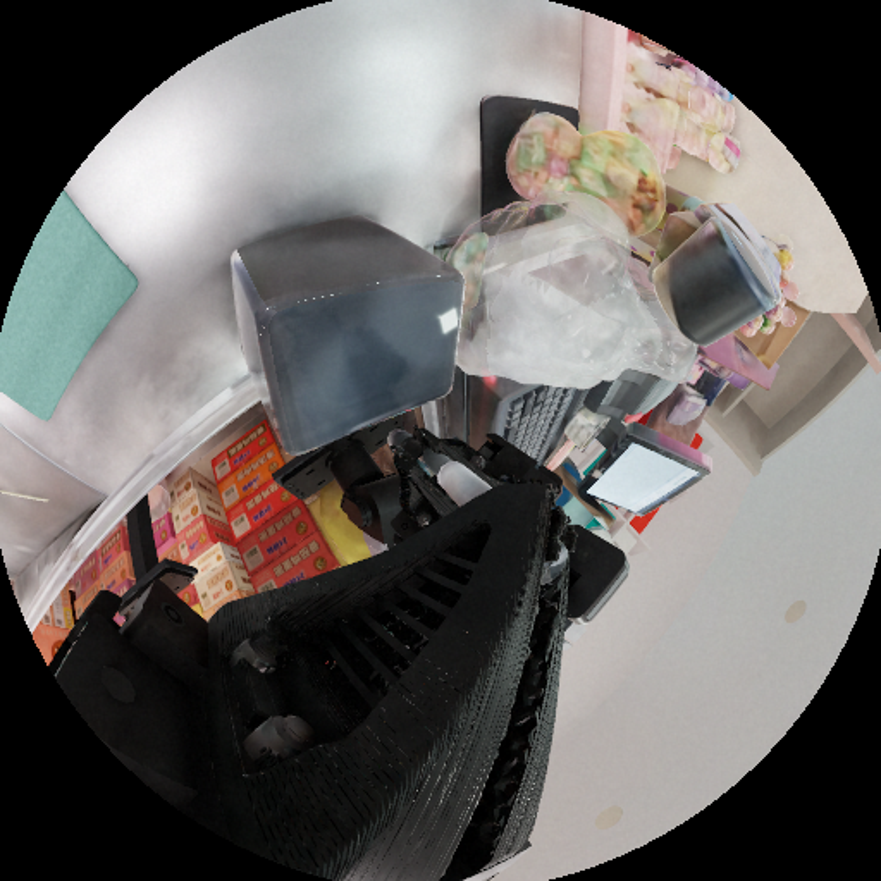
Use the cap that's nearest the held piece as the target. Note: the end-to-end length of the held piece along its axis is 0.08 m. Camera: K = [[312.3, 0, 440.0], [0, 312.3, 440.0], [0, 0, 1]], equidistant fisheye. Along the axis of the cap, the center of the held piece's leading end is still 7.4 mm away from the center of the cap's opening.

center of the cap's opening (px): [412, 449]
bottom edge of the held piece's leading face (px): [431, 465]
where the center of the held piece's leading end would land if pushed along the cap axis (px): [425, 452]

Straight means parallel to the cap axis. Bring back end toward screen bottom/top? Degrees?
Toward screen top, 3°

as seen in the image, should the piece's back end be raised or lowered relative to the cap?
it should be raised.

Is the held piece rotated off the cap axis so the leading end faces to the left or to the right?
right

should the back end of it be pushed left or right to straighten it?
right

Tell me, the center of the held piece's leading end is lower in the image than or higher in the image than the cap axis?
lower

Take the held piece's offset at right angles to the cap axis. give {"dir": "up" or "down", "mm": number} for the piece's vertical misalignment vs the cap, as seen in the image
{"dir": "down", "mm": 2}
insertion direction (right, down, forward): [-0.37, -0.18, 0.91]
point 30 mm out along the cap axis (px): [437, 467]
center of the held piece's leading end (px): [431, 456]
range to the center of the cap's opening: 13.4 cm
